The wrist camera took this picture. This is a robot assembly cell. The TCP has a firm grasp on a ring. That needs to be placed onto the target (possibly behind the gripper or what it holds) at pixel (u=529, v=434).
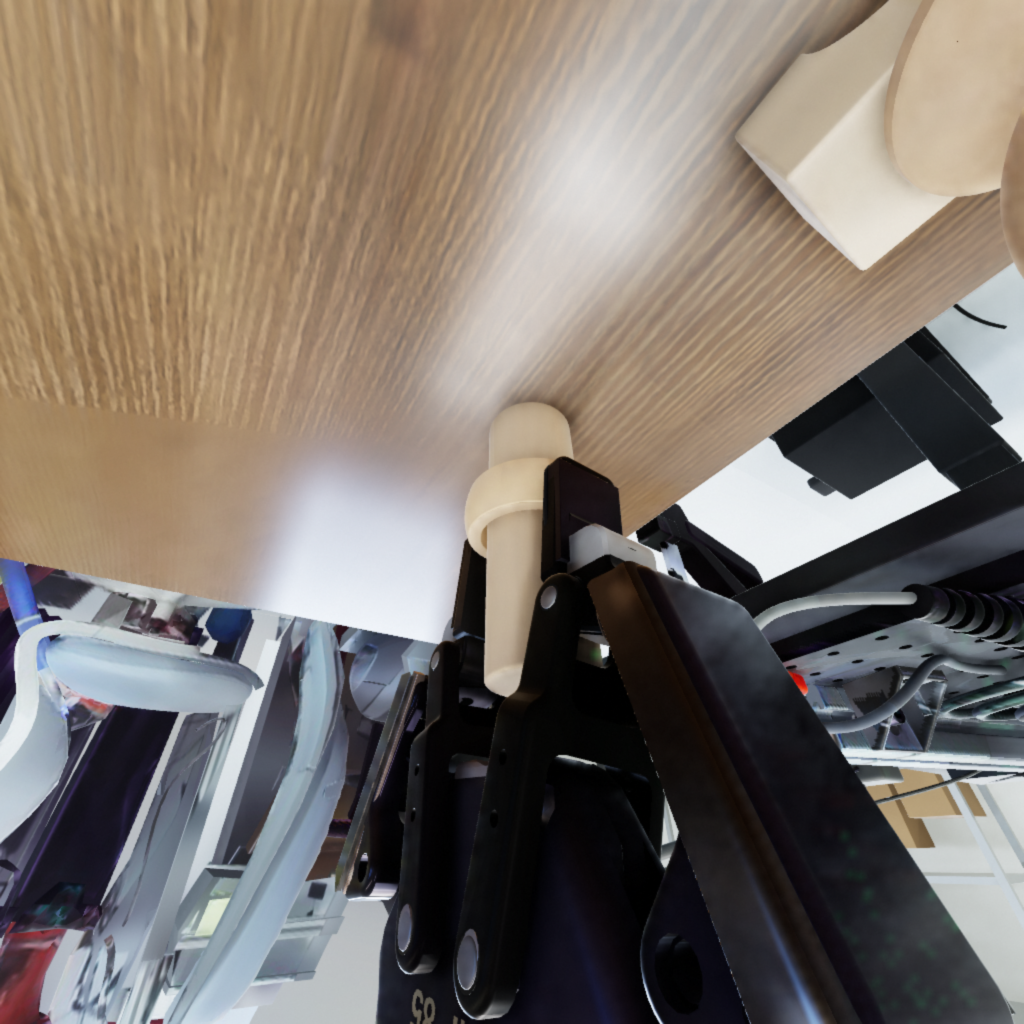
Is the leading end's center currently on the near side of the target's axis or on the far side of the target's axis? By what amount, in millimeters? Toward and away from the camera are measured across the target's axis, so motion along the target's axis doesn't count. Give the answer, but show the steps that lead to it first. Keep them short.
Leading end at (531, 496), target at (529, 434)
Gap along the axis ≈ 29.5 mm
Pushed straight on, it lands at (527, 435)
Its miss has a component of 0.5 px to the far side
Scale that way ≈ 2.04 px/mm
Offset = 0.5 / 2.04 = 0.2 mm
=> Far side, 0.2 mm

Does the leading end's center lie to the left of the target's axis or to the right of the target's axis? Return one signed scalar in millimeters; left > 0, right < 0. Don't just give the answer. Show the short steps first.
Leading end at (531, 496), target at (529, 434)
Gap along the axis ≈ 29.5 mm
Pushed straight on, it lands at (527, 435)
Its miss has a component of 1.5 px left
Scale that way ≈ 2.72 px/mm
Offset = 1.5 / 2.72 = 0.6 mm
=> 0.6

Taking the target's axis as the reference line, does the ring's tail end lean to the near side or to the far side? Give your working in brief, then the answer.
Leading end at (531, 496)
10 mm back along its center line: (532, 522)
If it were straight, that would be at (532, 521)
The difference has a component of 1.4 px to the far side
At about 1.89 px/mm, that's 1.4 / 1.89 = 0.7 mm
Its tail end leans asin(0.7 / 10) = 4° that way, so its leading end points to the near side
=> Far side
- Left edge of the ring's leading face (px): (469, 499)
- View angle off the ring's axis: 54°
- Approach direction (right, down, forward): [-0.02, -0.79, 0.61]
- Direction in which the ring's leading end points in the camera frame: [-0.01, -0.83, 0.55]
